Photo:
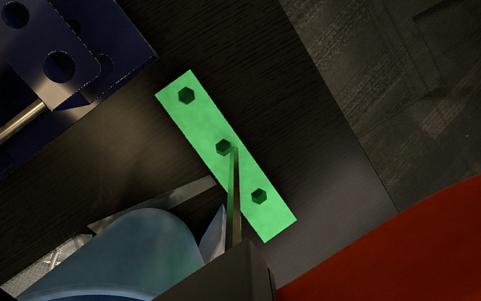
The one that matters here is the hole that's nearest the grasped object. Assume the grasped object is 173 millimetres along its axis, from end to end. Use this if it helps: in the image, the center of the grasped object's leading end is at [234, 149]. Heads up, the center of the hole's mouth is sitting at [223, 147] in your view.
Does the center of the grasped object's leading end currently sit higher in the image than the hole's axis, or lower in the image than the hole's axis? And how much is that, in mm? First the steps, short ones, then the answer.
Leading end at [234, 149], hole at [223, 147]
Gap along the axis ≈ 0.3 mm
Pushed straight in, it lands at [234, 149]
Its miss has a component of 2.2 px toward the bottom of the picture
Scale that way ≈ 1.9 px/mm
Offset = 2.2 / 1.9 = 1.2 mm
Answer: lower, 1.2 mm

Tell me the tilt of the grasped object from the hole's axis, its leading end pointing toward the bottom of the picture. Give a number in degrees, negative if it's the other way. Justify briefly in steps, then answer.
Leading end at [234, 149]
50 mm back along its center line: [238, 172]
If it were straight, that would be at [246, 170]
The difference has a component of 2.6 px toward the bottom of the picture
At about 2.47 px/mm, that's 2.6 / 2.47 = 1.1 mm
Its tail end leans asin(1.1 / 50) = 1° that way, so its leading end points toward the top of the picture
Answer: -1

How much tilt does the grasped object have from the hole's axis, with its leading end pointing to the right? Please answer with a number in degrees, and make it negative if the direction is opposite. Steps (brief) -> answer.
Leading end at [234, 149]
50 mm back along its center line: [238, 172]
If it were straight, that would be at [246, 170]
The difference has a component of 7.9 px to the left
At about 2.5 px/mm, that's 7.9 / 2.5 = 3.2 mm
Its tail end leans asin(3.2 / 50) = 4° that way, so its leading end points to the right
Answer: 4

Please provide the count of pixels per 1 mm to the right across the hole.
1.9

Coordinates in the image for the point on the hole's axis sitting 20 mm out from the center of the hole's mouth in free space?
[226, 154]

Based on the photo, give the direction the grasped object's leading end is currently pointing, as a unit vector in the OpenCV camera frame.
[-0.05, -0.18, 0.98]

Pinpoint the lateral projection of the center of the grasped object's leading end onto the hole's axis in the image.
[223, 147]
